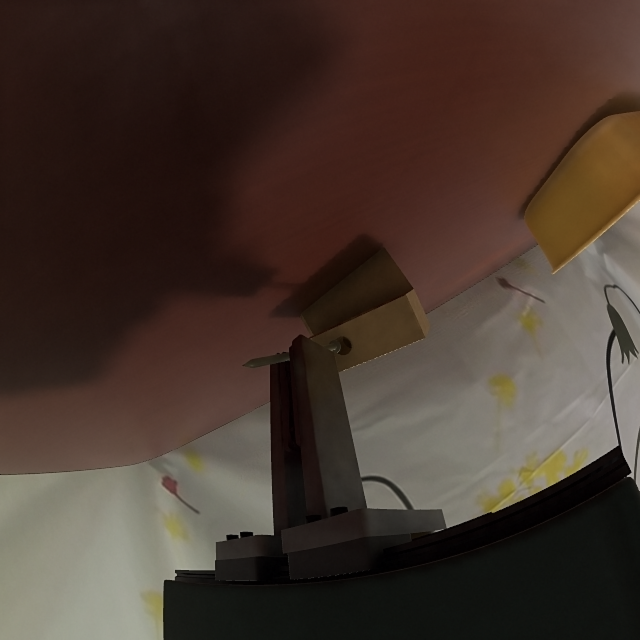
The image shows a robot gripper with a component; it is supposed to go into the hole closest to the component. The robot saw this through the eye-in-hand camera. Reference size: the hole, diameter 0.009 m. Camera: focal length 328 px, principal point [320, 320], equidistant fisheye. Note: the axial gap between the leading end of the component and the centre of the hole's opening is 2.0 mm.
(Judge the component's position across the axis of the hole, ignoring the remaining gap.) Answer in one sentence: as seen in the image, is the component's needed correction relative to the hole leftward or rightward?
Its needed correction is rightward.

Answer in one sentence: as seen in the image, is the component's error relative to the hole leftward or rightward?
Its error is leftward.

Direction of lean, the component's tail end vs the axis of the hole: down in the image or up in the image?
up

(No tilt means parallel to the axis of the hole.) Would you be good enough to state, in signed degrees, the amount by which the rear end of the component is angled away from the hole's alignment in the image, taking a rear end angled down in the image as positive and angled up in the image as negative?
-7.4°
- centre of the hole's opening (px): [342, 345]
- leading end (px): [335, 346]
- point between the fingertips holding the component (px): [302, 356]
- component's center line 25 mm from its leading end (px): [304, 352]
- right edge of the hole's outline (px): [351, 346]
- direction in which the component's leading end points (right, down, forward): [0.53, -0.04, 0.85]
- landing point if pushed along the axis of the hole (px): [336, 345]
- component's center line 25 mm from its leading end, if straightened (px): [312, 362]
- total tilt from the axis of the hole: 11.1 deg
